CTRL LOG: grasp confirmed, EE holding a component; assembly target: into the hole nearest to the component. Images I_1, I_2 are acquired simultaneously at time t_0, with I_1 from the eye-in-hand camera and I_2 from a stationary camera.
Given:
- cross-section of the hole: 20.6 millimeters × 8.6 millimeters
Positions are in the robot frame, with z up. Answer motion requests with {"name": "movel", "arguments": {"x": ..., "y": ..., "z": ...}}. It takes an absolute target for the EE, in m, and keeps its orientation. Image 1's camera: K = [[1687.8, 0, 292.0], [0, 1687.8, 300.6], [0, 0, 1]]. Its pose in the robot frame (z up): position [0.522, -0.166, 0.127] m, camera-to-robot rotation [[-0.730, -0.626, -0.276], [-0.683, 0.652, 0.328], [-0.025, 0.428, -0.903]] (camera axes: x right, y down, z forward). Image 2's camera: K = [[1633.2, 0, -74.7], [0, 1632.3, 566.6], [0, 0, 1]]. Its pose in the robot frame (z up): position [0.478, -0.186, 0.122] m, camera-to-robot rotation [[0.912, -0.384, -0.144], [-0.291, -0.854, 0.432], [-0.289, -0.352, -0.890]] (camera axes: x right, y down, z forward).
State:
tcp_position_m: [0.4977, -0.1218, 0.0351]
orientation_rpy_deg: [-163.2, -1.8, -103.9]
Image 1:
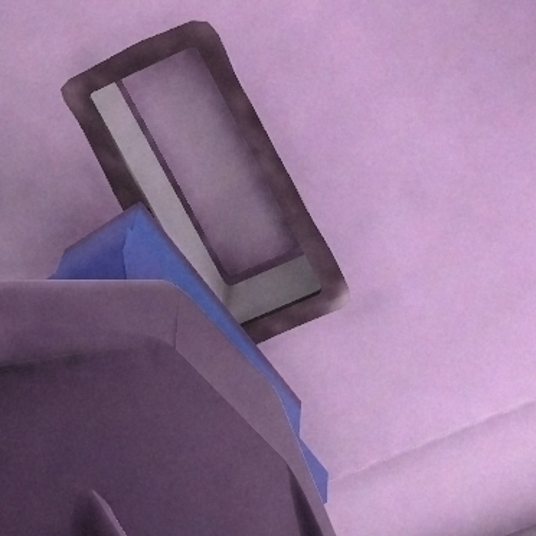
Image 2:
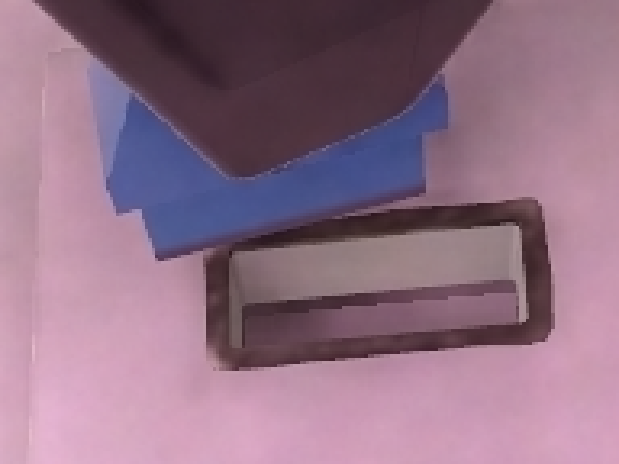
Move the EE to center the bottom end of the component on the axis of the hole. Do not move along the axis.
{"name": "movel", "arguments": {"x": 0.5016, "y": -0.1278, "z": 0.0351}}
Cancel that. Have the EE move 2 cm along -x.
{"name": "movel", "arguments": {"x": 0.4777, "y": -0.1218, "z": 0.0351}}
